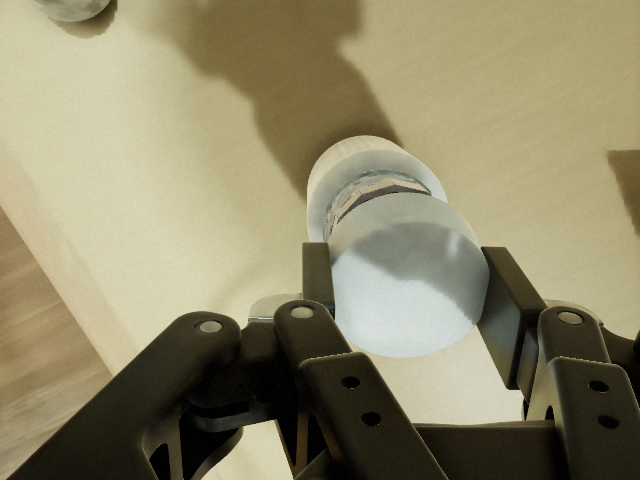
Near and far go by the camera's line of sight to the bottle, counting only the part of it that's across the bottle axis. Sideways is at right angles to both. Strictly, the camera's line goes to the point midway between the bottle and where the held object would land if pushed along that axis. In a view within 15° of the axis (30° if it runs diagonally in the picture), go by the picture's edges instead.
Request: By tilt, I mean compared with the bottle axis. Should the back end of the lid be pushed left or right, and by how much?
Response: Right, 8°
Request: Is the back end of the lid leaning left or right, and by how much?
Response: Left, 8°
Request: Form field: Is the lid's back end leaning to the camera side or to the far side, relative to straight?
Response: The back end leans 13° to the far side.
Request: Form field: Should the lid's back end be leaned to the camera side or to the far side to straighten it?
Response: The back end should be leaned 13° to the camera side.
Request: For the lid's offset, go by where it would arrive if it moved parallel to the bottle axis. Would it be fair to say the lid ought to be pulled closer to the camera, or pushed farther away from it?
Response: pulled
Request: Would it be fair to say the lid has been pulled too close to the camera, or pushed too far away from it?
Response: pushed
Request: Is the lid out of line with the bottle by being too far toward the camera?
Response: No
